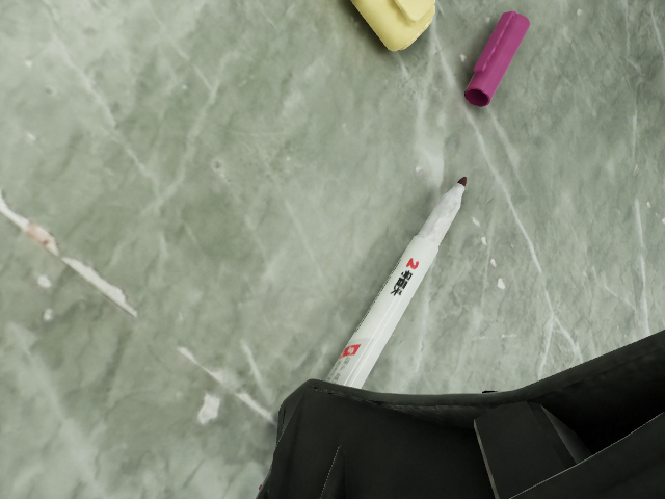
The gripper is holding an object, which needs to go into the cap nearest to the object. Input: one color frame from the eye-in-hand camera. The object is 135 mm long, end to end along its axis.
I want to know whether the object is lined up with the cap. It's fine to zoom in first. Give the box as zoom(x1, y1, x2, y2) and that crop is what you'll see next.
zoom(400, 40, 610, 250)
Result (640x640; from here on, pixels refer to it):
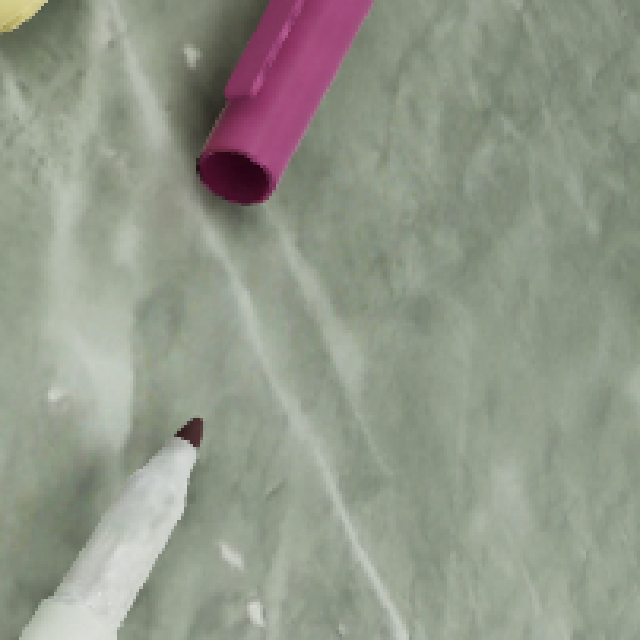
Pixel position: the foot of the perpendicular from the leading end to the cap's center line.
(130, 379)
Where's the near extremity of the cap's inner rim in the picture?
(244, 156)
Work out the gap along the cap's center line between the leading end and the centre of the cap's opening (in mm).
32.8 mm
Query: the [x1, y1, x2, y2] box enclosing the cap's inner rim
[201, 152, 269, 201]
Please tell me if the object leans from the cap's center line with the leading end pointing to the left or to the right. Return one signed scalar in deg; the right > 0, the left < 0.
3.6
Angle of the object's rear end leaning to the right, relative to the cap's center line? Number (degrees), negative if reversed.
-3.6
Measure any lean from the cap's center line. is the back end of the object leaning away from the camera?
no
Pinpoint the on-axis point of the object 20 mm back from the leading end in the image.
(132, 532)
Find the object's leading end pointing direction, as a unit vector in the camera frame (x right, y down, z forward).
[0.52, -0.75, 0.41]
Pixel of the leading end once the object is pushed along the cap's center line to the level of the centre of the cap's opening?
(300, 216)
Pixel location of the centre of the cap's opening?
(234, 177)
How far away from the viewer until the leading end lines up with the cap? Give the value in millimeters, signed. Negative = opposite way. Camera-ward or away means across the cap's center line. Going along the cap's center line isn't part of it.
-2.1
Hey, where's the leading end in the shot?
(199, 419)
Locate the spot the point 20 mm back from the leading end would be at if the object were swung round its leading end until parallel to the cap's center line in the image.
(133, 551)
